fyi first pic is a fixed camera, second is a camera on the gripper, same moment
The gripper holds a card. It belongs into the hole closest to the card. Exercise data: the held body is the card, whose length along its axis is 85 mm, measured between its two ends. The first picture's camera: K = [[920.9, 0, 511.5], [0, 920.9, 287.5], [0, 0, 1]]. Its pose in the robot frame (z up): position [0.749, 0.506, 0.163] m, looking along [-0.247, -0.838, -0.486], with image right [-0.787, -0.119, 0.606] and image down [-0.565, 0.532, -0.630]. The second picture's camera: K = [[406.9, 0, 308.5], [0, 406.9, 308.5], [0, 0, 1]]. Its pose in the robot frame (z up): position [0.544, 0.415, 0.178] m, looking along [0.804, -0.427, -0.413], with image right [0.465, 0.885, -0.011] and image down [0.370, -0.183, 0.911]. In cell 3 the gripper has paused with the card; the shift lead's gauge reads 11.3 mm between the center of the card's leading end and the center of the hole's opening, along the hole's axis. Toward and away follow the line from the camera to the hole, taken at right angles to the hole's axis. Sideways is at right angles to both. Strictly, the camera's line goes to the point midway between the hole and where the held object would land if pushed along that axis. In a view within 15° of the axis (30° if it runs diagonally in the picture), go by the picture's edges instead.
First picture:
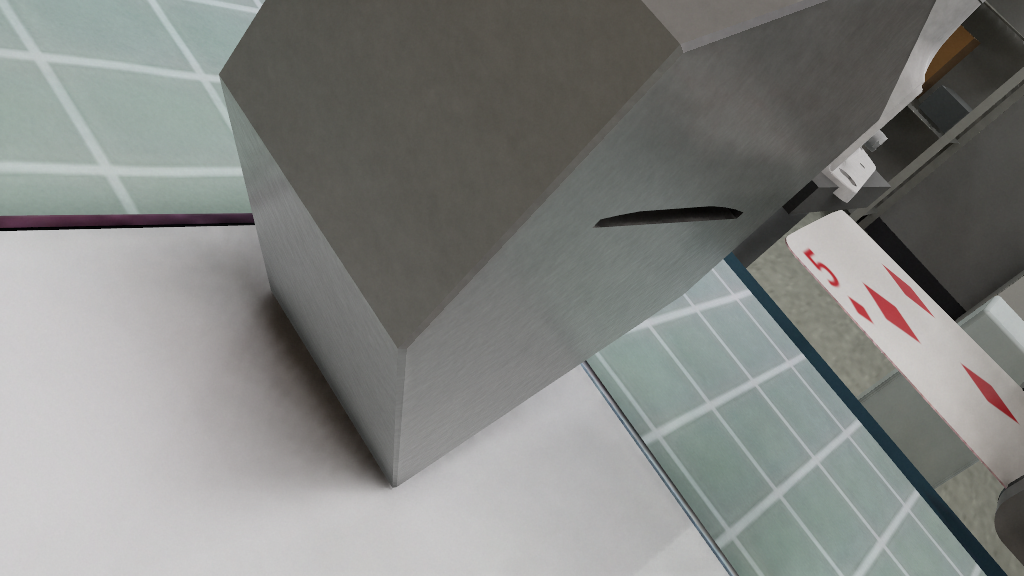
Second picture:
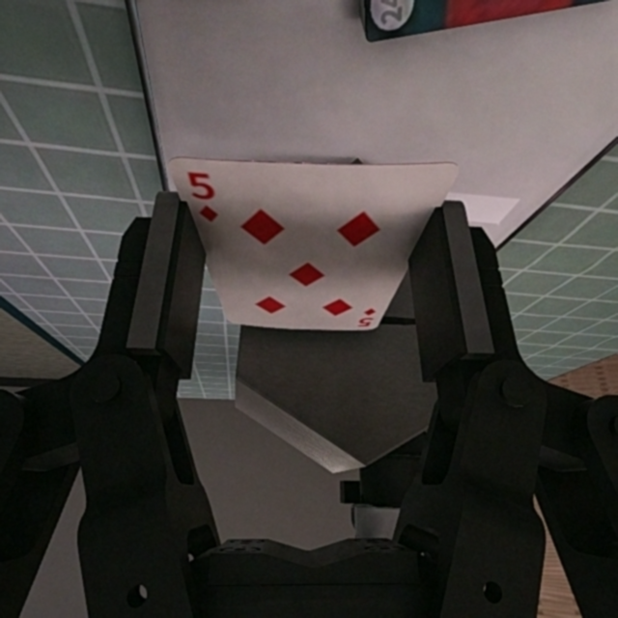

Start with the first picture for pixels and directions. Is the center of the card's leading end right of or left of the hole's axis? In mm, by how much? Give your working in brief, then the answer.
Leading end at (818, 220), hole at (683, 214)
Gap along the axis ≈ 11.3 mm
Pushed straight in, it lands at (779, 176)
Its miss has a component of 98.2 px right
Scale that way ≈ 5.63 px/mm
Offset = 98.2 / 5.63 = 17.4 mm
Answer: Right, 17.4 mm
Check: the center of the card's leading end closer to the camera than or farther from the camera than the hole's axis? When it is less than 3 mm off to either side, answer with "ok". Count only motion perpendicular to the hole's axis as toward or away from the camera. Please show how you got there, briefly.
The first picture: leading end at (818, 220), hole at (683, 214)
The second picture: leading end at (302, 327), hole at (362, 319)
Let g be the gap along the axis, d the offset away from the first picture's camera, and s the offset to the right in the first picture
s ≈ 17.4 mm
In the first picture it looks 16.7 mm out along the axis: 0.97 g + 0.26 d - 0.01 s = 16.7
In the second picture it looks -16.3 mm across the axis (right is positive): -0.94 d + 0.33 s = -16.3
Solving: g = 11.1 mm, d = 23.4 mm
Answer: Farther
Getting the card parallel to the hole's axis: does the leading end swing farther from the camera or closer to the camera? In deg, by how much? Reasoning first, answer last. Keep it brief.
If it were straight, the card would be seen about 80° from end-on
It's seen about 86° from end-on
Its tail end leans 86 - 80 = 6° farther from the camera, so its leading end points closer to the camera
Answer: Farther, 6°
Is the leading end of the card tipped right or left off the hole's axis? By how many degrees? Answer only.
Left, 3°
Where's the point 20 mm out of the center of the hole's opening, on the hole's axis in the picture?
(756, 304)
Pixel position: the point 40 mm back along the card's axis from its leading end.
(974, 383)
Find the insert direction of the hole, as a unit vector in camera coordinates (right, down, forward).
[-0.56, -0.77, 0.31]
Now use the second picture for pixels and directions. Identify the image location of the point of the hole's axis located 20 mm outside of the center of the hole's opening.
(377, 298)
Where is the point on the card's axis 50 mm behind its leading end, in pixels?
(308, 259)
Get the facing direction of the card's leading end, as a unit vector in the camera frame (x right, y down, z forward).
[-0.05, 0.40, 0.92]
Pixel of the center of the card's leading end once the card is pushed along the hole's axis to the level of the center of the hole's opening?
(298, 337)
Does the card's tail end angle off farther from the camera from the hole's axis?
No
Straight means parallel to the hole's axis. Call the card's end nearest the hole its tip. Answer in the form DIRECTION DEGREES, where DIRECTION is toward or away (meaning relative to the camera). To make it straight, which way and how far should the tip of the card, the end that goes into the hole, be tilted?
toward 4
